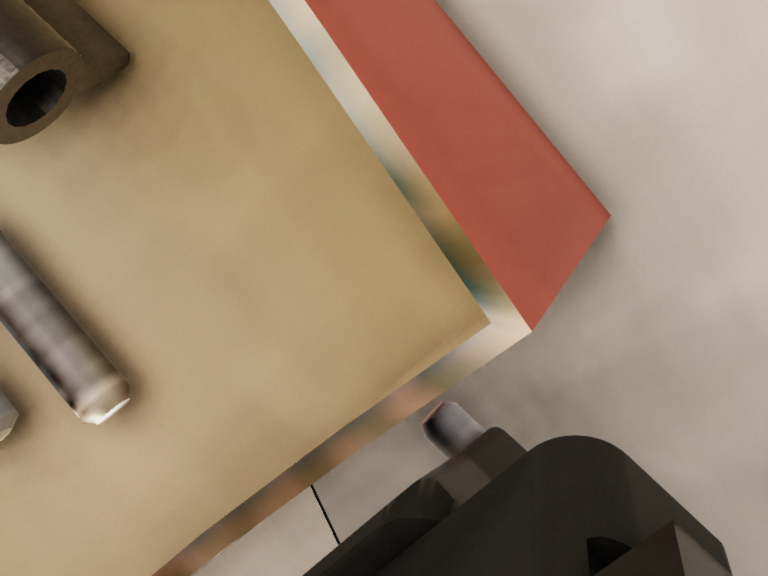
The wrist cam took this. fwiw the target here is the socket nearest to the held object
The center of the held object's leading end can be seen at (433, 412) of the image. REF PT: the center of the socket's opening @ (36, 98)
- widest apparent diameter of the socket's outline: 75 px
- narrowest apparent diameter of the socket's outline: 37 px
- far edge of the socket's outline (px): (50, 110)
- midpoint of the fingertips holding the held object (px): (502, 475)
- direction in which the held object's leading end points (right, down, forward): [-0.72, -0.70, -0.03]
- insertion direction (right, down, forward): [-0.73, -0.68, 0.09]
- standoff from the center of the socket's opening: 94 mm
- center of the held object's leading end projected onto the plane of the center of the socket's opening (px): (72, 69)
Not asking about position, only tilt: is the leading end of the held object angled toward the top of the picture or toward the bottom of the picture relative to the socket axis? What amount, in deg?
0 degrees
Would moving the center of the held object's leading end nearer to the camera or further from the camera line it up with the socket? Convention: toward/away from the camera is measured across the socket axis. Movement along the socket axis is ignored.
nearer
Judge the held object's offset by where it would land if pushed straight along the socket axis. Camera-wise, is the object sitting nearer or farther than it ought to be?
farther
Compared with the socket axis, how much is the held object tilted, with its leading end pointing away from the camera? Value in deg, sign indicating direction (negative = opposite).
-7
